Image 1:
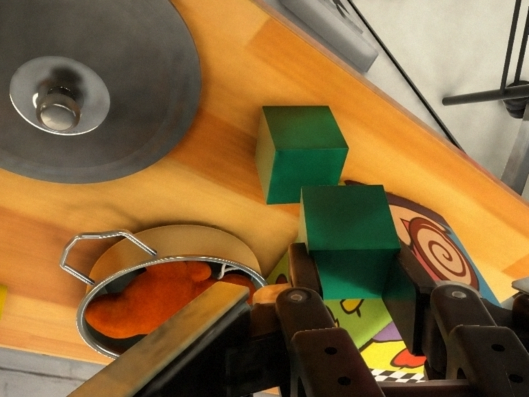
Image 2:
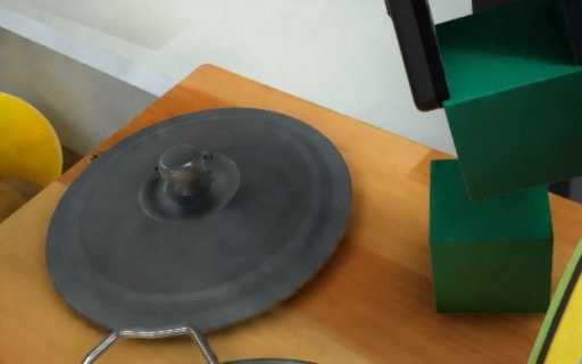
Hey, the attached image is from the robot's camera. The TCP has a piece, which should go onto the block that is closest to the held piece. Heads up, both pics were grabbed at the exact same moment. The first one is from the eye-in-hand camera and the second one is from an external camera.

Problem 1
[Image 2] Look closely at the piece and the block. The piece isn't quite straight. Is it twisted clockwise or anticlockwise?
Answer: anticlockwise
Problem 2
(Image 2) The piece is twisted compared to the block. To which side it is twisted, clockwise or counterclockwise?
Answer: Counterclockwise
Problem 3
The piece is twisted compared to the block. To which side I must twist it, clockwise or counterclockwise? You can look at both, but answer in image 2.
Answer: Clockwise
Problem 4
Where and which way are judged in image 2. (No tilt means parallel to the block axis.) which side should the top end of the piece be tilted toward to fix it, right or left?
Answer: right
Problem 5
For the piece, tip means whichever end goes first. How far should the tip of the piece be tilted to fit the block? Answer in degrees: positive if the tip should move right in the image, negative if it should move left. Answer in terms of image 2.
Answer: -8.8°
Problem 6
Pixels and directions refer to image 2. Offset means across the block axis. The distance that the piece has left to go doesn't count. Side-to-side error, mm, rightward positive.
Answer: 8 mm
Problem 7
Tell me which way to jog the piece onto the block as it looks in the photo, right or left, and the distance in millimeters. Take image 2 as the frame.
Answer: Left, 8 millimeters
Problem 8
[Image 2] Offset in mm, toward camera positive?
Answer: 1 mm
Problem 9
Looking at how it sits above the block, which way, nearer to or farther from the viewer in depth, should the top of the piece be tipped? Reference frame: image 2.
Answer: Away from the viewer
